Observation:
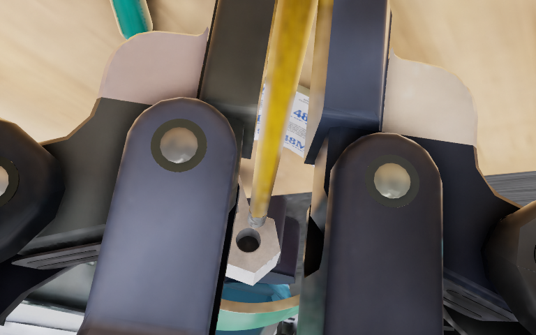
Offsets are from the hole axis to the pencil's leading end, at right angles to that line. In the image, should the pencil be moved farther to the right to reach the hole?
No
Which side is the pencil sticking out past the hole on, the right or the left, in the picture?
right
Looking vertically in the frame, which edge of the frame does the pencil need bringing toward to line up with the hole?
The bottom edge
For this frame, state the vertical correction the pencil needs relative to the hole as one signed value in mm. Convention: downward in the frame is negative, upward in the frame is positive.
-1 mm
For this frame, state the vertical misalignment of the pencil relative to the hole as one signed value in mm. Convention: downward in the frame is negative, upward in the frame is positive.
+1 mm
